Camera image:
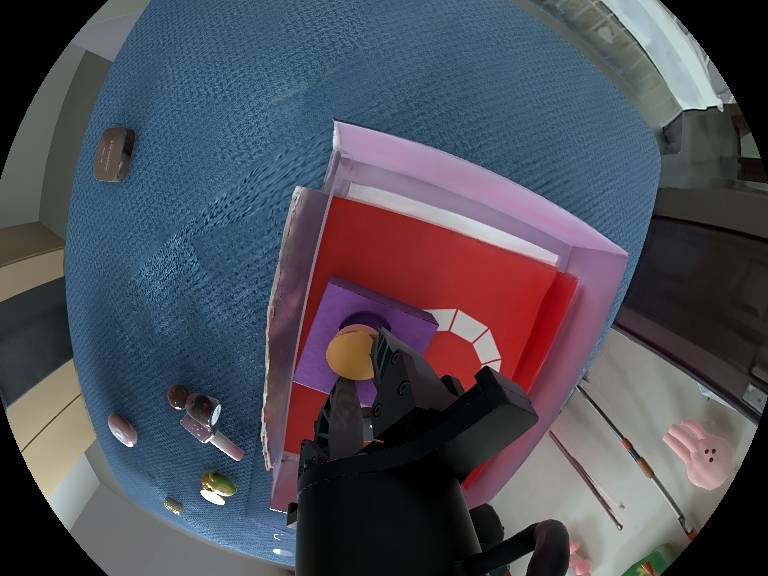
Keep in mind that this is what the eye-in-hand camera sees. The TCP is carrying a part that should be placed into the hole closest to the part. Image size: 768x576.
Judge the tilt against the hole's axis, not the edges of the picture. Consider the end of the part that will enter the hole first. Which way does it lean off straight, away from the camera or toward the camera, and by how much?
Toward the camera, 9°
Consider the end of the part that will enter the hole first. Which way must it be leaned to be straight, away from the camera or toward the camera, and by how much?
Away from the camera, 9°
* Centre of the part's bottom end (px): (358, 342)
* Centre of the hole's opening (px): (364, 336)
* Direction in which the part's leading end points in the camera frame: [-0.04, -0.41, 0.91]
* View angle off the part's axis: 36°
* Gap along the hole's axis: 9.3 mm
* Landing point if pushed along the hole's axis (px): (358, 336)
